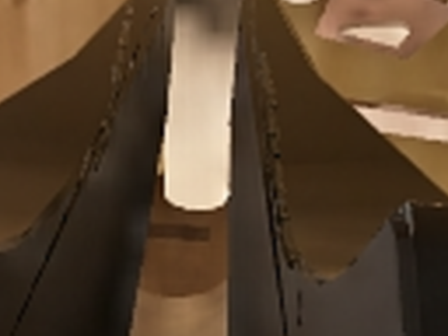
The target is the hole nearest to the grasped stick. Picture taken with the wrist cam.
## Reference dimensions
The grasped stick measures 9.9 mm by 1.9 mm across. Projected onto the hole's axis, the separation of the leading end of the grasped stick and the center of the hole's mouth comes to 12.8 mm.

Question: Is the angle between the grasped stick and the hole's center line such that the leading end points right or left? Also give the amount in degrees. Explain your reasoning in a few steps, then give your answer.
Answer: Leading end at [195, 204]
30 mm back along its center line: [201, 93]
If it were straight, that would be at [199, 93]
The difference has a component of 2.5 px right
At about 7.23 px/mm, that's 2.5 / 7.23 = 0.3 mm
Its back end leans asin(0.3 / 30) = 1° that way, so its leading end points left
=> 1° left
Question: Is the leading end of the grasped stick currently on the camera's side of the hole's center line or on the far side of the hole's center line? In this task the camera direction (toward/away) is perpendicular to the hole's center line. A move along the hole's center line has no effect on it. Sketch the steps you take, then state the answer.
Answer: Leading end at [195, 204], hole at [177, 231]
Gap along the axis ≈ 12.8 mm
Pushed straight in, it lands at [194, 244]
Its miss has a component of 12.6 px towards the camera
Scale that way ≈ 5.57 px/mm
Offset = 12.6 / 5.57 = 2.3 mm
=> Camera's side
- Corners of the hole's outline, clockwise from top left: [146, 222], [210, 227], [209, 241], [144, 236]
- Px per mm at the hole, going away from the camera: 5.5
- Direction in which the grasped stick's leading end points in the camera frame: [-0.05, 0.70, 0.71]
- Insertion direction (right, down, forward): [-0.04, 0.70, 0.71]
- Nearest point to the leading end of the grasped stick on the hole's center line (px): [178, 191]
